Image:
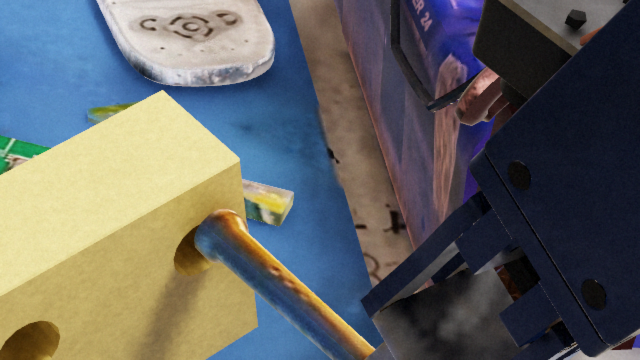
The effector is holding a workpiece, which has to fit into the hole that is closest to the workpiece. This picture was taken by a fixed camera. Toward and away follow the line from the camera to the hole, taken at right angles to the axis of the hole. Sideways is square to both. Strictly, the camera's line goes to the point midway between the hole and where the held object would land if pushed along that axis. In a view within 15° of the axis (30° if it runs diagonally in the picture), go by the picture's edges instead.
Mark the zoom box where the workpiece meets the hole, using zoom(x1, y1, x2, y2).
zoom(110, 110, 350, 350)
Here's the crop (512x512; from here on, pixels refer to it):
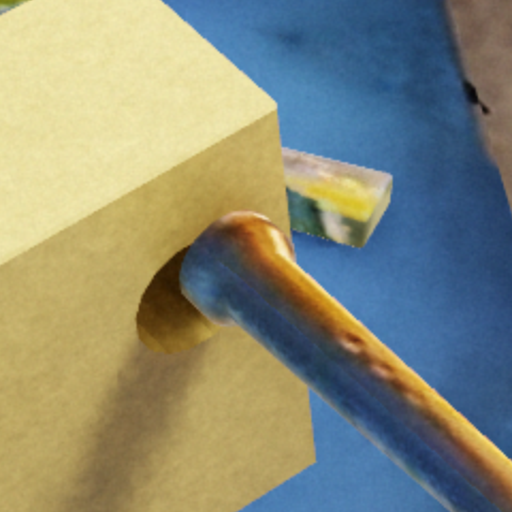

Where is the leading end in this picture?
(220, 252)

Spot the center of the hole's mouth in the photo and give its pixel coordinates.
(195, 294)

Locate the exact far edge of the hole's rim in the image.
(226, 323)

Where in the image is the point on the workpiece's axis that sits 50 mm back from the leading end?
(460, 467)

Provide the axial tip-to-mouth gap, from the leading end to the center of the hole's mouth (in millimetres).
0.7 mm

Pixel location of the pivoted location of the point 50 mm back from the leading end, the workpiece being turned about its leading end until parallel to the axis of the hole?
(457, 478)

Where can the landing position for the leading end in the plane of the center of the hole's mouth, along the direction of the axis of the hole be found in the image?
(217, 249)

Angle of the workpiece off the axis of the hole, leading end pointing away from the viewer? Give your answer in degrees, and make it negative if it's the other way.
2

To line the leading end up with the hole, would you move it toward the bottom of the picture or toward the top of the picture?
down

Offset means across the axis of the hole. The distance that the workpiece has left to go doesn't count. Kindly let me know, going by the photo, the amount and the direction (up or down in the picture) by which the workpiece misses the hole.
Up, 6.2 mm
